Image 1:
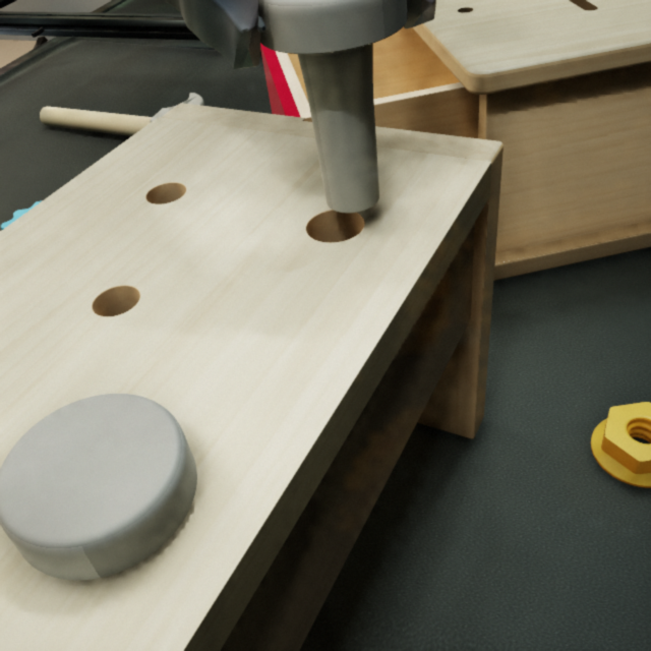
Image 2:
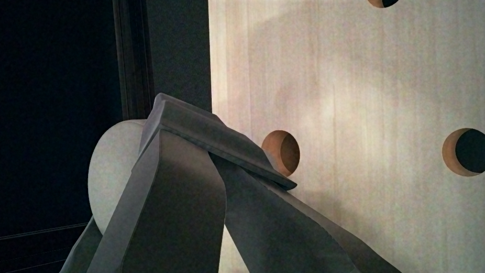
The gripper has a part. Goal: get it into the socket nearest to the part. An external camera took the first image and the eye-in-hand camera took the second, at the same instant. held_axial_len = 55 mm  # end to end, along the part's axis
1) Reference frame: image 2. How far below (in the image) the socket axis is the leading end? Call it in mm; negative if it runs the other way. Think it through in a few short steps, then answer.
Leading end at (261, 170), socket at (279, 154)
Gap along the axis ≈ 5.8 mm
Pushed straight in, it lands at (271, 169)
Its miss has a component of 14.1 px down in the image
Scale that way ≈ 2.99 px/mm
Offset = 14.1 / 2.99 = 4.7 mm
Final answer: 4.7
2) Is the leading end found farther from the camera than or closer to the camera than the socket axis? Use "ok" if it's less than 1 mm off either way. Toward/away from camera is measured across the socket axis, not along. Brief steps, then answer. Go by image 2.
Image 2: leading end at (261, 170), socket at (279, 154)
Image 1: leading end at (353, 199), socket at (335, 225)
Let g be the gap along the axis, d the offset away from image 2's camera, and s the offset downward in image 2
s ≈ 4.7 mm
In image 2 it looks 6.5 mm out along the axis: 0.57 g + 0.82 d - 0.02 s = 6.5
In image 1 it looks 6.2 mm out along the axis: 0.84 g - 0.24 d + 0.49 s = 6.2
Solving: g = 5.8 mm, d = 4.0 mm
Final answer: farther
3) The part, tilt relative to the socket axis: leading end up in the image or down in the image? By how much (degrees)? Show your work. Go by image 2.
Leading end at (261, 170)
10 mm back along its center line: (242, 173)
If it were straight, that would be at (241, 172)
The difference has a component of 0.5 px down in the image
At about 3.22 px/mm, that's 0.5 / 3.22 = 0.2 mm
Its rear end leans asin(0.2 / 10) = 1° that way, so its leading end points up in the image
Final answer: 1 deg up
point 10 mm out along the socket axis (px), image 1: (331, 193)
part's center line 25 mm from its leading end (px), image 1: (342, 111)
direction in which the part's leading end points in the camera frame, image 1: [0.13, 0.75, 0.64]
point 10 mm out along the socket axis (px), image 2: (261, 155)
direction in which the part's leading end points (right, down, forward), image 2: [0.61, -0.03, 0.79]
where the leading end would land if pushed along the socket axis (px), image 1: (354, 217)
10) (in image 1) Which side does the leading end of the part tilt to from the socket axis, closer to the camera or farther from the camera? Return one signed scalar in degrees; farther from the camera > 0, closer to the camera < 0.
-1
